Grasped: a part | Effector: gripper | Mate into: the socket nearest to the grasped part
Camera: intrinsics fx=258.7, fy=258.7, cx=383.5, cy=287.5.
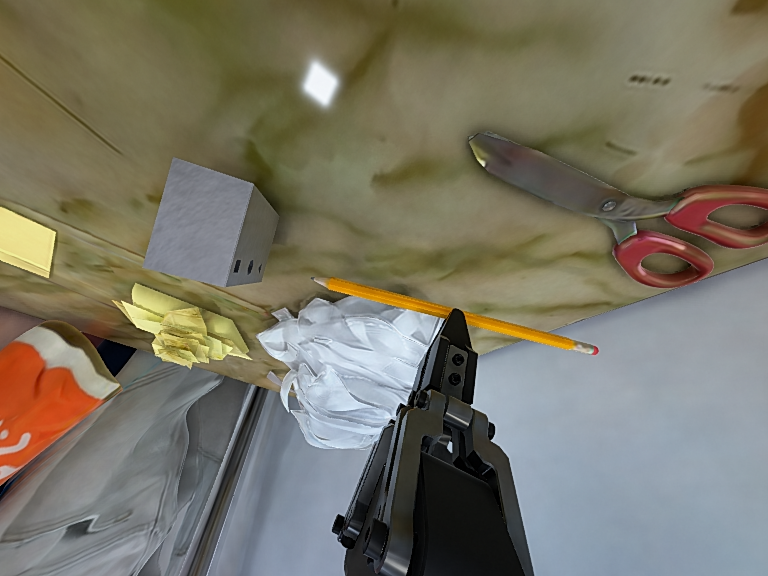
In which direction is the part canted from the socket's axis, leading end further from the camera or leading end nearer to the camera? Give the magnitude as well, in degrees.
Further, 7°

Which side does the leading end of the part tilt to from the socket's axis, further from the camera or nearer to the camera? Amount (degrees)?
Further, 7°
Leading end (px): (310, 278)
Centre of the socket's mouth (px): (250, 267)
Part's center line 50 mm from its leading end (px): (393, 299)
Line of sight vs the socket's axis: 76°
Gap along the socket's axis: 33 mm
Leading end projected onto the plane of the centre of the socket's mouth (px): (251, 262)
